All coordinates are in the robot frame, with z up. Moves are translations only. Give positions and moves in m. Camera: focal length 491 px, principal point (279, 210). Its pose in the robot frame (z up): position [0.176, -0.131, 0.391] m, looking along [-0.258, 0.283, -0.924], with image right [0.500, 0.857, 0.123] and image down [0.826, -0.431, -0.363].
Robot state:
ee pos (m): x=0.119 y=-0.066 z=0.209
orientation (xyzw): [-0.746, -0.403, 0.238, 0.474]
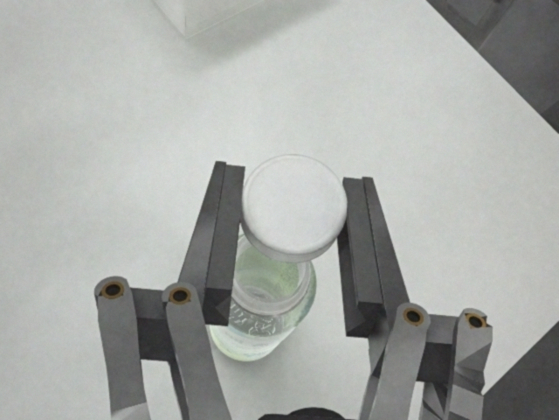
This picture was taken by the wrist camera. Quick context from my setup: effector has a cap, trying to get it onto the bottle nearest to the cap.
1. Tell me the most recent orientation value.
[-0.746, -0.403, 0.238, 0.474]
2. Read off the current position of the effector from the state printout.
x=0.119 y=-0.066 z=0.209
